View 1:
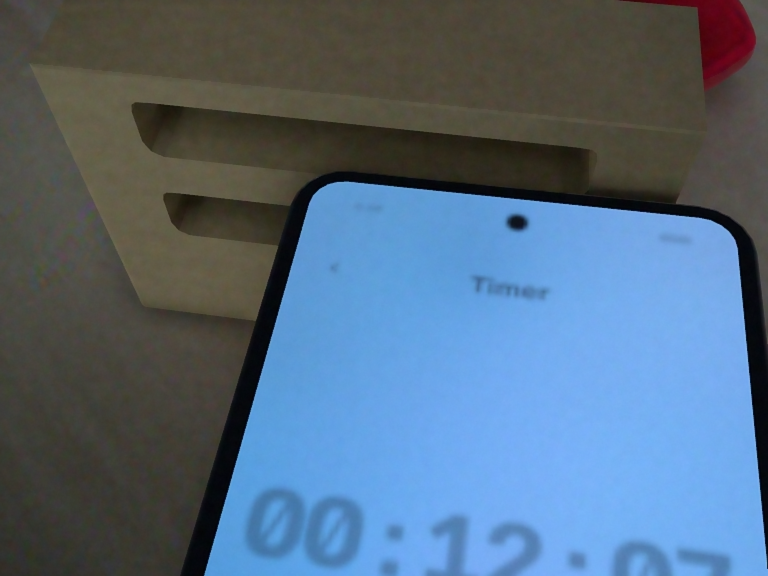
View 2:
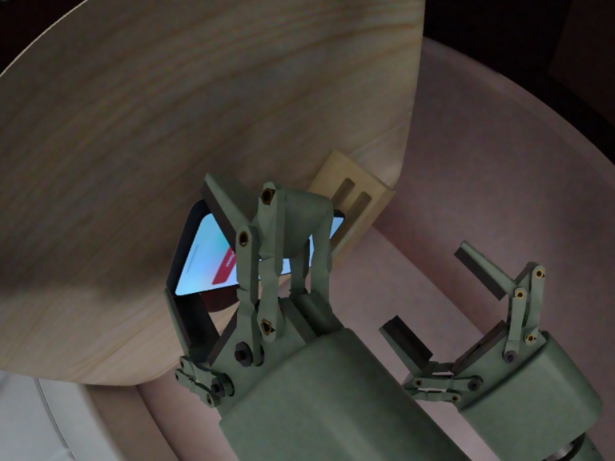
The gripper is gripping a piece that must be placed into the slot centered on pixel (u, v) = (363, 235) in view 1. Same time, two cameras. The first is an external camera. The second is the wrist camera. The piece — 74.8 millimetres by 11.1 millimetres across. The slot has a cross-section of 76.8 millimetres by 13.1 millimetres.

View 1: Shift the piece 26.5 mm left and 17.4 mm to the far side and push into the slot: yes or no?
Yes. It's already straight, so go ahead.
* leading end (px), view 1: [517, 203]
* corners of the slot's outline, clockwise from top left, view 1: [160, 191], [574, 238], [561, 279], [175, 233]
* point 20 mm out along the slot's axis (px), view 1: [345, 325]
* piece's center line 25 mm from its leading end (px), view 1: [505, 327]
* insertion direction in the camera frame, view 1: [0.15, -0.83, 0.54]
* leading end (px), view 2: [324, 240]
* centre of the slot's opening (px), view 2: [330, 210]
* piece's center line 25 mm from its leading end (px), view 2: [311, 241]
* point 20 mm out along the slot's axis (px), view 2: [319, 209]
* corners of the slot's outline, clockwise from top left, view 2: [346, 176], [355, 183], [314, 242], [306, 234]
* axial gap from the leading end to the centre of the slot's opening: 1.4 mm
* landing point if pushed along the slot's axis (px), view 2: [325, 240]
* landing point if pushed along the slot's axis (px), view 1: [518, 197]
